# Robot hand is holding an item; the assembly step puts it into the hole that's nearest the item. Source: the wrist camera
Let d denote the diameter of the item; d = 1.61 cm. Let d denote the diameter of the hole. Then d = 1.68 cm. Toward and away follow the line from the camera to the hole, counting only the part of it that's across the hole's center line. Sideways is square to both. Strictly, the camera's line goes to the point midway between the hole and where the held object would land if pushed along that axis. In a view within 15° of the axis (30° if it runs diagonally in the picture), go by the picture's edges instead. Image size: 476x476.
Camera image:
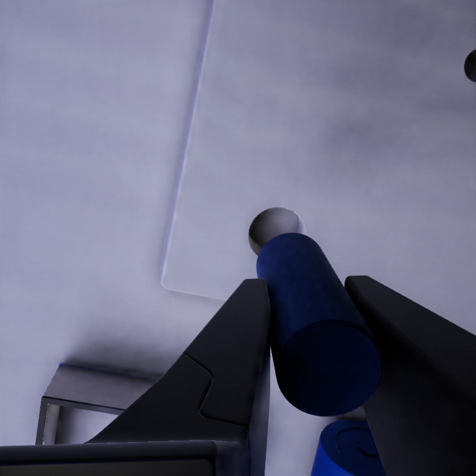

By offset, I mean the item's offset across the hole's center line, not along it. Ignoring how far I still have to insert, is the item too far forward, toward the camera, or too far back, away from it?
It's too far forward.
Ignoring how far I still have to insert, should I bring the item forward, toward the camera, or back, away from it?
I should bring it back.
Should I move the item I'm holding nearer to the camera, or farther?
I should move it farther.
